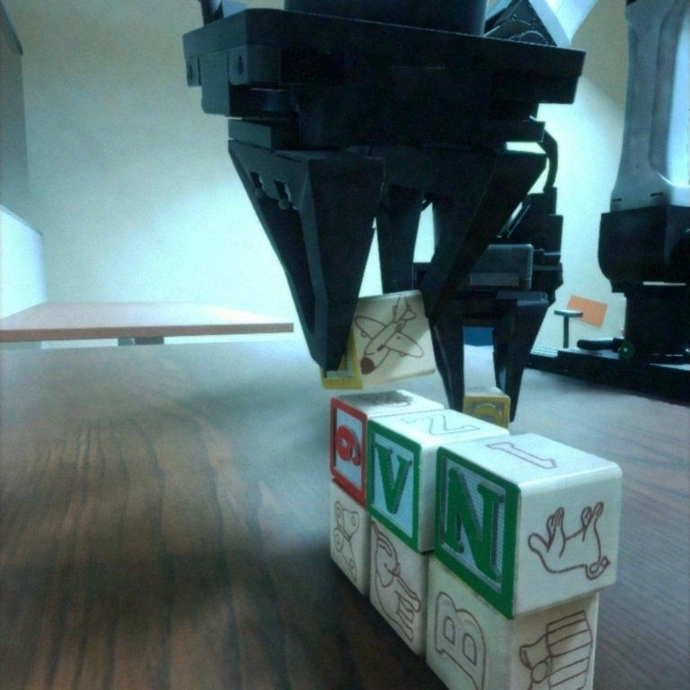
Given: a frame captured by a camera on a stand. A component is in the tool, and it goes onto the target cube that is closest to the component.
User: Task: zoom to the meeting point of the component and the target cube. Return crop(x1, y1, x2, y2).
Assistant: crop(210, 240, 460, 490)
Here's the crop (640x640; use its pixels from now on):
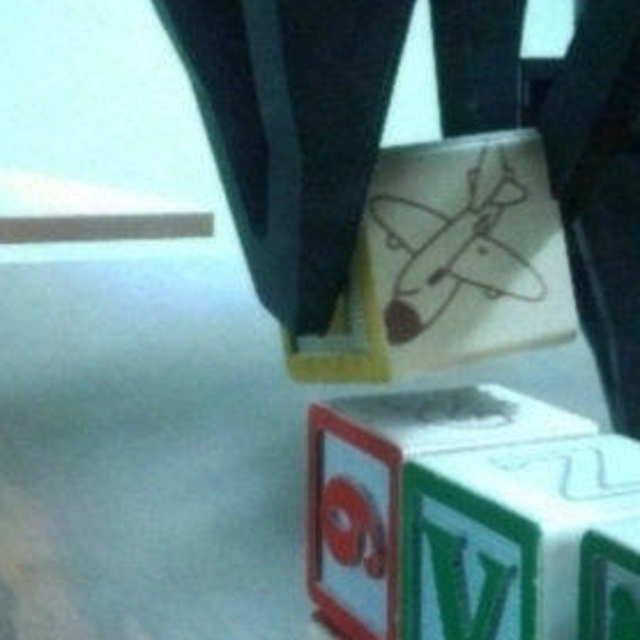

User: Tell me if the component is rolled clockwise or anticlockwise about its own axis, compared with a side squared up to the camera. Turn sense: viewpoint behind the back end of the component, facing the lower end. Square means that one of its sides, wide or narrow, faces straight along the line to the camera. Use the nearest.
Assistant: anticlockwise

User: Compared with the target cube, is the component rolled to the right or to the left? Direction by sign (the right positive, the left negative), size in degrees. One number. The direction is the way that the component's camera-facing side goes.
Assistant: 4.2

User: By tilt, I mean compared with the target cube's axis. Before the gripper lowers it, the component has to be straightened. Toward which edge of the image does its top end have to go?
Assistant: Right

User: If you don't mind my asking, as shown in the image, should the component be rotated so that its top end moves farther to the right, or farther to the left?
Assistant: Its top end should move 10.3° farther to the right.

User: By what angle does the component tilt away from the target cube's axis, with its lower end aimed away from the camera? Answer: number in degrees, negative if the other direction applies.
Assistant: -5.6

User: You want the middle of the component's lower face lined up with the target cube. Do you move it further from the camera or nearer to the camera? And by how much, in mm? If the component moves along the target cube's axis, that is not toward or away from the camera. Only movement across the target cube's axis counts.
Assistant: 5.5 mm nearer

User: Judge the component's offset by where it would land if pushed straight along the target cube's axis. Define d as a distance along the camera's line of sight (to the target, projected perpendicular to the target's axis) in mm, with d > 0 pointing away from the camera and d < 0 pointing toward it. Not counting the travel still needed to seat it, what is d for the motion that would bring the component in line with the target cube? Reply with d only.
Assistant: -5.5

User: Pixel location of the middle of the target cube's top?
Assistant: (450, 409)

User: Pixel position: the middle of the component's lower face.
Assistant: (430, 364)

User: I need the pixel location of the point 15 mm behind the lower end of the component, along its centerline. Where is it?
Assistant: (412, 258)

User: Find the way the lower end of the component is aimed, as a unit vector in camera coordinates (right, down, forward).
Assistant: [0.16, 0.99, 0.01]

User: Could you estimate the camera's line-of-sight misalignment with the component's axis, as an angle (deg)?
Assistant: 85.0

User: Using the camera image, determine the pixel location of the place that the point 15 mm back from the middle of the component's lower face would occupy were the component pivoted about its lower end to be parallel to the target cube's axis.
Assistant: (431, 257)

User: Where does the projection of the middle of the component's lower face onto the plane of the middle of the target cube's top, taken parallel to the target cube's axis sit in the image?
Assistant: (429, 400)
